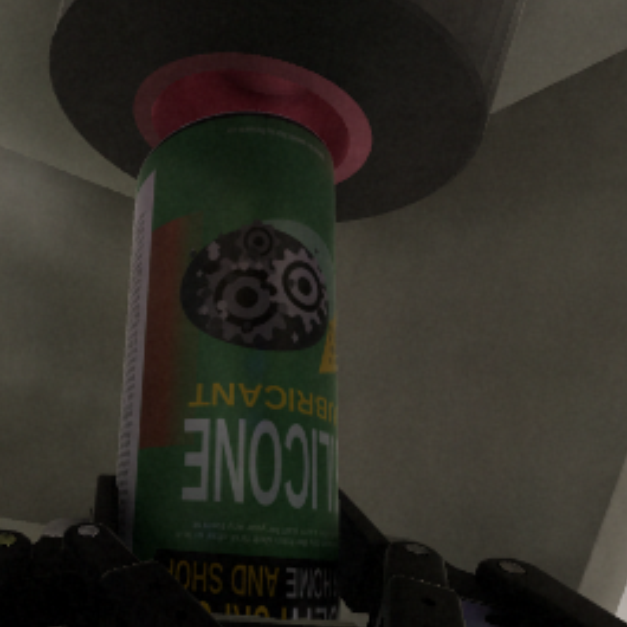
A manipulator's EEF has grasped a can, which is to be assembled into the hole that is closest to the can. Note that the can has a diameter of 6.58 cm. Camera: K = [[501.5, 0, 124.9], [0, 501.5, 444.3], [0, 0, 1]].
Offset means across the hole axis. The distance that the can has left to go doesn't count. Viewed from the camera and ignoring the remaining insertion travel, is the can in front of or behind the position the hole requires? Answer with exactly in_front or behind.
in_front

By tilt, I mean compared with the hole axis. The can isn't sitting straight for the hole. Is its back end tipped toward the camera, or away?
Toward

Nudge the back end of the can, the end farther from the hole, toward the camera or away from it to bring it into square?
Away from it

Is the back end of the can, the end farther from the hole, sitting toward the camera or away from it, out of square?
Toward the camera

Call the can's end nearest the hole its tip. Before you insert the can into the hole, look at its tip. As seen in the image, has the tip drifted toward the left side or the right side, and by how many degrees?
The left side, 12 degrees

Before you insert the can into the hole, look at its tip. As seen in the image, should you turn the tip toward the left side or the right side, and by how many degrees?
The right side, 12 degrees
